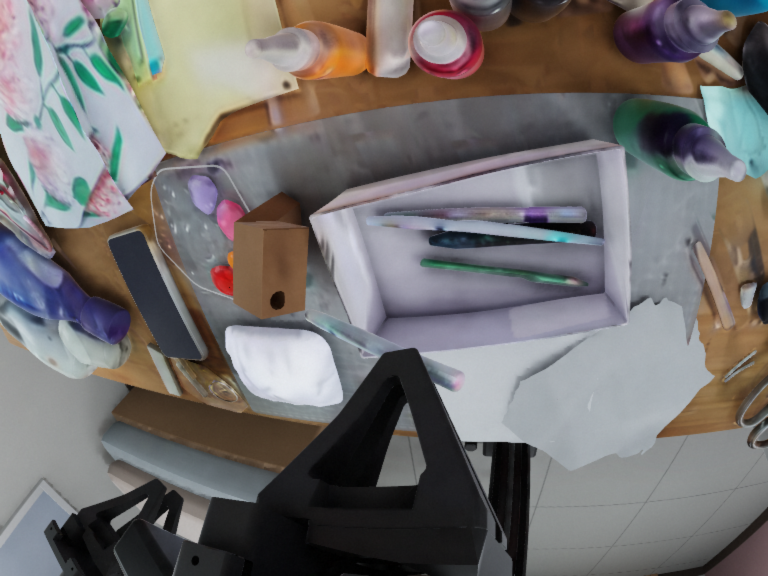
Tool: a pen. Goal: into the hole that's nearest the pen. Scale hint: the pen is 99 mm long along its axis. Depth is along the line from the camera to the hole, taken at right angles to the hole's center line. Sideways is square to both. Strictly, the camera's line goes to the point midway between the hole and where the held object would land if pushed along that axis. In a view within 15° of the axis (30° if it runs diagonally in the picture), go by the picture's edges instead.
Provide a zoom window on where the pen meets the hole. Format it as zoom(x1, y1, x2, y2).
zoom(230, 250, 340, 360)
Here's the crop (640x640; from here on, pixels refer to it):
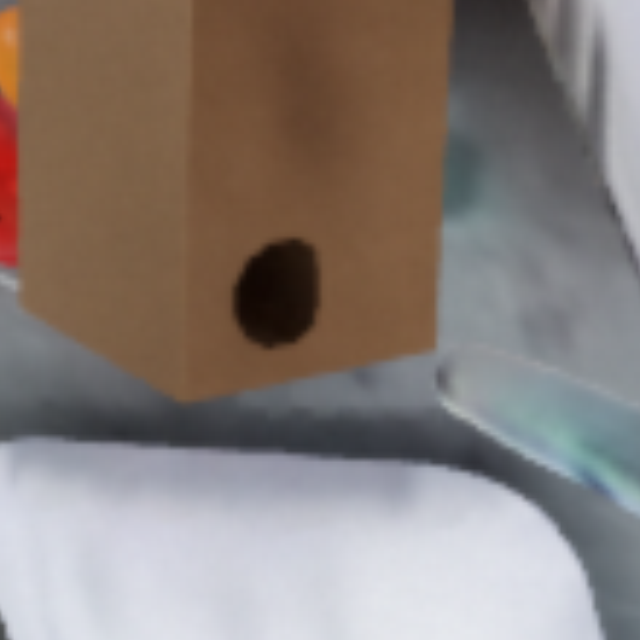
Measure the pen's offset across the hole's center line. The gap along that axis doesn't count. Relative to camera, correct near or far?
Near
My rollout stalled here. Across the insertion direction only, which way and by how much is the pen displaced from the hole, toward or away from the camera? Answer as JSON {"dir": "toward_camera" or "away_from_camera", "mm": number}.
{"dir": "away_from_camera", "mm": 3}
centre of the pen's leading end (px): [455, 372]
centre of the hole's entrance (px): [281, 293]
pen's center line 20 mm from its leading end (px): [583, 433]
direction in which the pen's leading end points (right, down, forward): [-0.69, -0.21, 0.69]
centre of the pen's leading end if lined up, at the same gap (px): [431, 364]
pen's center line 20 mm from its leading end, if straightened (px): [598, 438]
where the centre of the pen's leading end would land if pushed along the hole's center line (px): [305, 301]
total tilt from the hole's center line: 5.6 degrees
